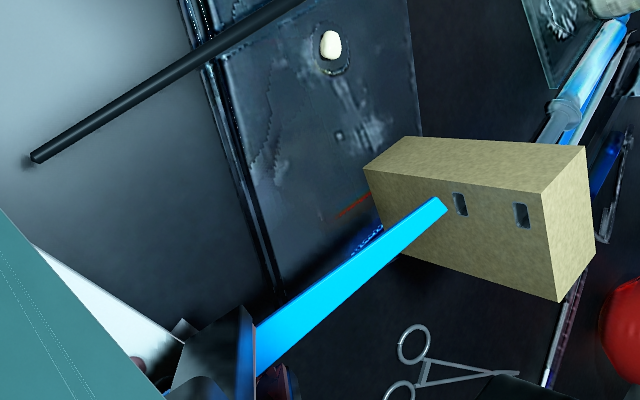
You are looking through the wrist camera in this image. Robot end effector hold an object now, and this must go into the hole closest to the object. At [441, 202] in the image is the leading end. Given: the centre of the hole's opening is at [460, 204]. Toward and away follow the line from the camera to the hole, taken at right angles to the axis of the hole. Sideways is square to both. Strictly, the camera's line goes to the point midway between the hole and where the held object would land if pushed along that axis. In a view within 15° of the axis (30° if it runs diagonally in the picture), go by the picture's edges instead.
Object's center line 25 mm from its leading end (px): [379, 252]
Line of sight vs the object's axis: 66°
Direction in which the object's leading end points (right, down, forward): [0.78, -0.58, 0.21]
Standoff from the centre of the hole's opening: 6 mm
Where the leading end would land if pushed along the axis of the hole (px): [453, 191]
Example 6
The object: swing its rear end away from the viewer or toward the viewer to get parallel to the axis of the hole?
Toward
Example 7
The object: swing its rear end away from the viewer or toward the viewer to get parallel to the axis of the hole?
Toward
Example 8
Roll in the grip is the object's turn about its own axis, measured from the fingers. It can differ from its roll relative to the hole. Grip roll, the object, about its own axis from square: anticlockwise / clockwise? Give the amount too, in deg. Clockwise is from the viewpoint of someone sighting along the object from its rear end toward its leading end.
Anticlockwise, 2°
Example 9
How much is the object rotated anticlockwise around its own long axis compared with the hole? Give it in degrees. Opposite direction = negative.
16
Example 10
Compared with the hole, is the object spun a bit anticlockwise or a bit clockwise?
anticlockwise
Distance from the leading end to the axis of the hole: 5 mm
